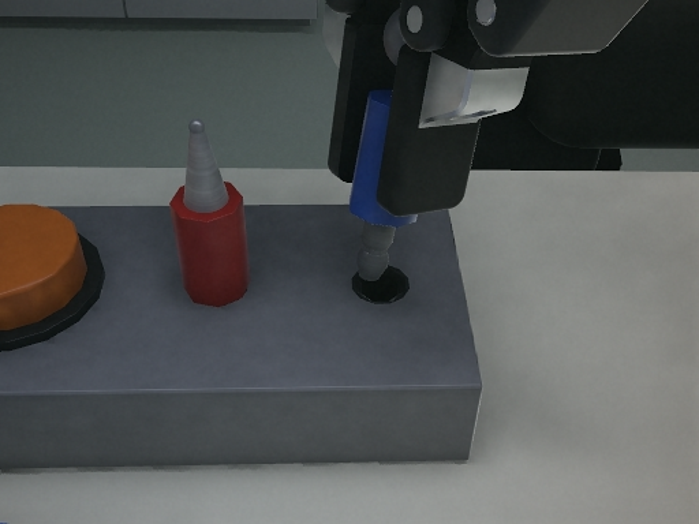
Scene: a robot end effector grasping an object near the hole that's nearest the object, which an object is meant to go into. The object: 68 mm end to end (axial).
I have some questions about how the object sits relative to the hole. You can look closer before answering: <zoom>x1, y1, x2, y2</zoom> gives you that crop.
<zoom>280, 210, 450, 380</zoom>
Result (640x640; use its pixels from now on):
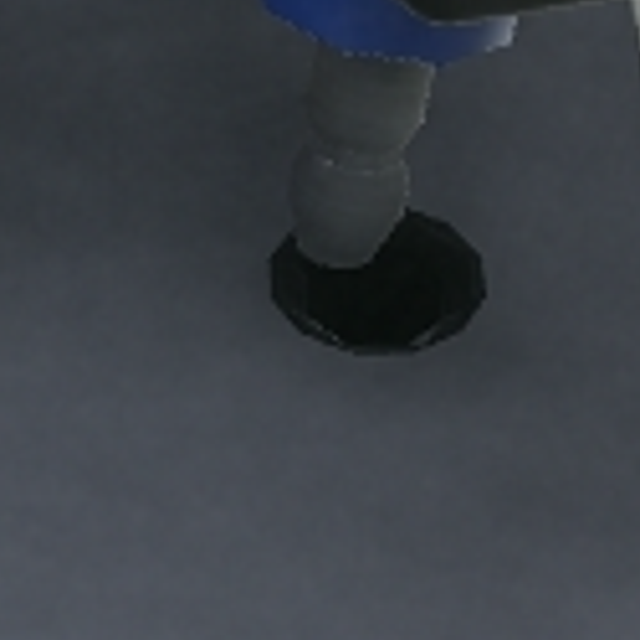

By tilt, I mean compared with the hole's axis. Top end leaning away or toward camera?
away

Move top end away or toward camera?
toward

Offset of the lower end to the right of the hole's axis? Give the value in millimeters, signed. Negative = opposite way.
-3.0

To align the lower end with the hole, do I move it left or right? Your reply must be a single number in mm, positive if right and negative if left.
3.0

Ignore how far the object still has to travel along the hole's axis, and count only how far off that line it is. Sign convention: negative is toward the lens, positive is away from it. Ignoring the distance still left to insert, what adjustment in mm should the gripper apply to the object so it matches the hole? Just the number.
4.9

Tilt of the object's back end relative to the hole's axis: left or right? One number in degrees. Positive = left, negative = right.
-8.0

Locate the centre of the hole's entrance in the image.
[376, 277]

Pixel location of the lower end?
[333, 252]

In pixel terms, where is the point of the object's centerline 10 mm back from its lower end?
[360, 119]

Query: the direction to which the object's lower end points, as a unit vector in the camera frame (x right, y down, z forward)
[-0.17, 0.88, 0.45]

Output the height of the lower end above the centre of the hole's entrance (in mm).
6.7

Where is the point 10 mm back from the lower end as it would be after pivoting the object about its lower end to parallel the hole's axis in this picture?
[338, 138]

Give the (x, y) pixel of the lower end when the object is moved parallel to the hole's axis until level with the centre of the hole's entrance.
[330, 325]

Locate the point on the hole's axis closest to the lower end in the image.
[380, 205]
